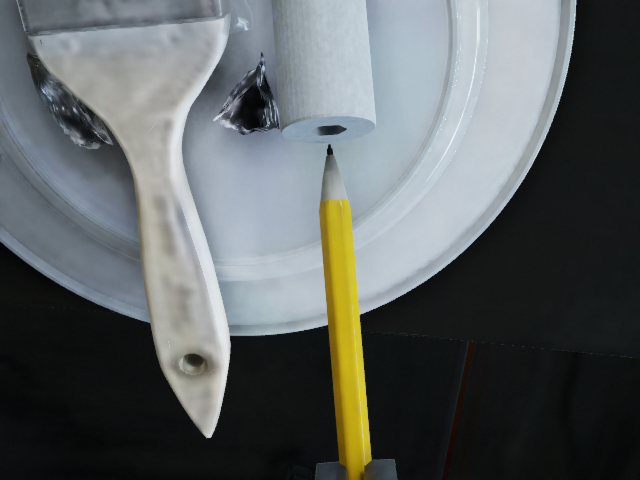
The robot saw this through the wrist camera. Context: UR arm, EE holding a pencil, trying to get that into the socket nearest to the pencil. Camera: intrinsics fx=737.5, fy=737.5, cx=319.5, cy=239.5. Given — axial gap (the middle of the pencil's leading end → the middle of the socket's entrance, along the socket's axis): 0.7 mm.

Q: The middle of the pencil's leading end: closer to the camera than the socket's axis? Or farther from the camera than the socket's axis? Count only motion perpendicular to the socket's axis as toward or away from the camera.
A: Farther
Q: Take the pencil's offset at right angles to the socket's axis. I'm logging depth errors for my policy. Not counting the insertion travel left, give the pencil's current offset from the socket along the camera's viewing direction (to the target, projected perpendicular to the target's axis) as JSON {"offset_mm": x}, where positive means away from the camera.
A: {"offset_mm": 9.5}
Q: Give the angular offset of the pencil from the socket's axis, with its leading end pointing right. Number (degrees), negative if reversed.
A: -0.1
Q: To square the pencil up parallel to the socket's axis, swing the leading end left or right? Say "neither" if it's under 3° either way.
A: neither
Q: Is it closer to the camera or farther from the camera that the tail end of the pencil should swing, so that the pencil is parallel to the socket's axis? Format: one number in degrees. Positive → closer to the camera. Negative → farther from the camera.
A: 5.1
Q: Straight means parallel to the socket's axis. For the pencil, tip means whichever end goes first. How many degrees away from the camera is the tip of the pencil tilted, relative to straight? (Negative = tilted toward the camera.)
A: -5.1°
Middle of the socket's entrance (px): (328, 130)
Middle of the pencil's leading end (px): (329, 144)
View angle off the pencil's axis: 80.2°
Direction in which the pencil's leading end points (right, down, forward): [-0.08, -1.00, 0.04]
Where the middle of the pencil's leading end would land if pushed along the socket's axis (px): (329, 141)
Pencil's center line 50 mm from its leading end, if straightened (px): (346, 357)
